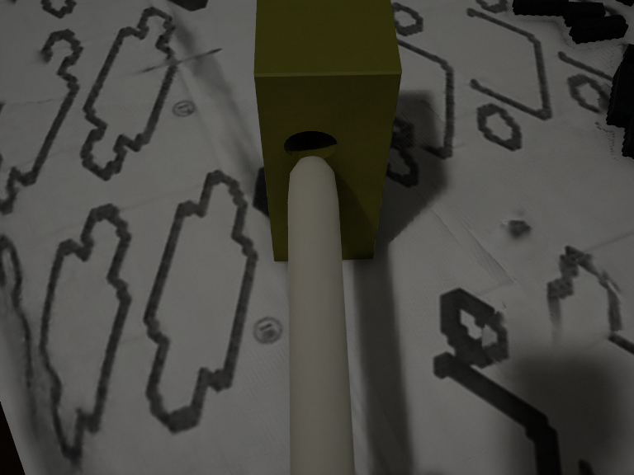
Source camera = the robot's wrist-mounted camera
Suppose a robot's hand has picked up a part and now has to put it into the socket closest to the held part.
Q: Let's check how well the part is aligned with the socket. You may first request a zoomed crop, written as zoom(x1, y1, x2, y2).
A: zoom(140, 80, 420, 360)
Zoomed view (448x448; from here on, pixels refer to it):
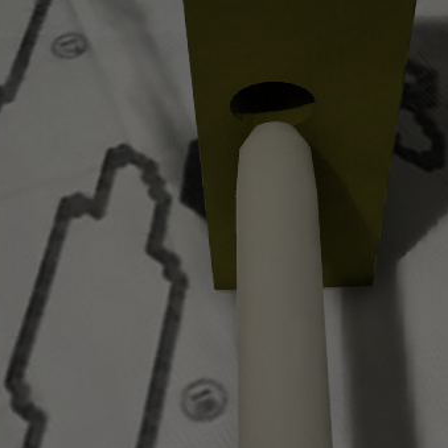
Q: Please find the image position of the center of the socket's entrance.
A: x=273, y=105
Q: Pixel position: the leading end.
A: x=274, y=132
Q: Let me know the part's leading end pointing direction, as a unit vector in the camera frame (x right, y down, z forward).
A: [-0.03, -0.82, 0.57]
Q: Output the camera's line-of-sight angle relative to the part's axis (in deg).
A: 48
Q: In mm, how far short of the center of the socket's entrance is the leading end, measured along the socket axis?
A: 3 mm
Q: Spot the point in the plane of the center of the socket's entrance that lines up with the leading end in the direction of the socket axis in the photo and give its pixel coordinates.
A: x=273, y=119
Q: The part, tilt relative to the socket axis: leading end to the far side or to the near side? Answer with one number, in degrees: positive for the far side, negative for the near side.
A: 1
